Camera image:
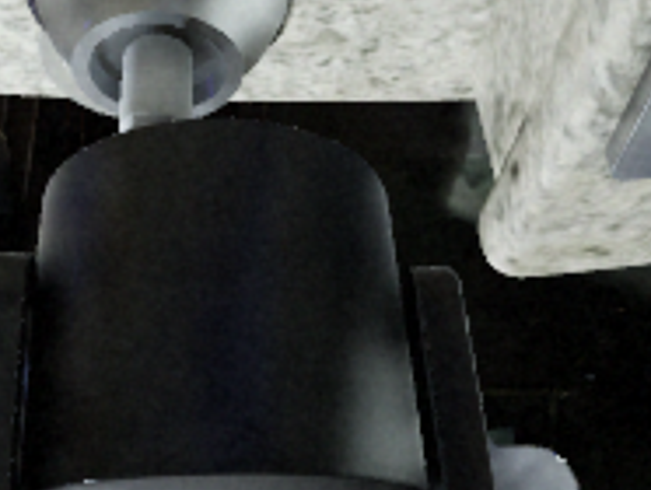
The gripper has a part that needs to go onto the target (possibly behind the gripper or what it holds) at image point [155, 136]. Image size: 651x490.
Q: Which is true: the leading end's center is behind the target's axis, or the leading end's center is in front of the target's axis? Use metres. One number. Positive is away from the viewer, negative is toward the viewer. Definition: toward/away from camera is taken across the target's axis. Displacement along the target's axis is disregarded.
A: -0.0023
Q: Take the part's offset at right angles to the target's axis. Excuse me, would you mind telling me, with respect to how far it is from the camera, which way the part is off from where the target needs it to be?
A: Too near the camera
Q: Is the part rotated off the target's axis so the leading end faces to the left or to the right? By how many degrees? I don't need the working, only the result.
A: 0.1° right
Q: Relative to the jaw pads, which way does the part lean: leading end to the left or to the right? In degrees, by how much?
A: 0.0°
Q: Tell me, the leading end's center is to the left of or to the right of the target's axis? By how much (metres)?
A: 0.0093 m right
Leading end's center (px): (215, 218)
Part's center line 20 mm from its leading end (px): (218, 339)
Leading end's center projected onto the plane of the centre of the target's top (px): (213, 128)
